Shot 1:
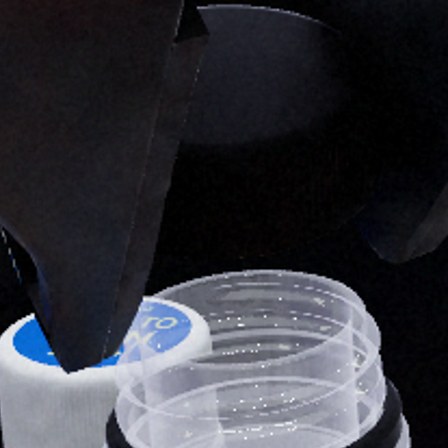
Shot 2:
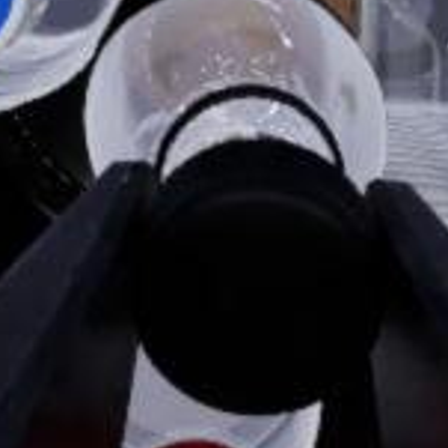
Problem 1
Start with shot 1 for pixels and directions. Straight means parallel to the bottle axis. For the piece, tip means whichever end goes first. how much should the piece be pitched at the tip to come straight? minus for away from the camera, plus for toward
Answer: +12.8°
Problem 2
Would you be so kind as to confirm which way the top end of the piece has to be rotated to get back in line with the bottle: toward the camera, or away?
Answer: Away
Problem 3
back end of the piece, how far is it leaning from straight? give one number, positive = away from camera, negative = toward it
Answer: -12.8°
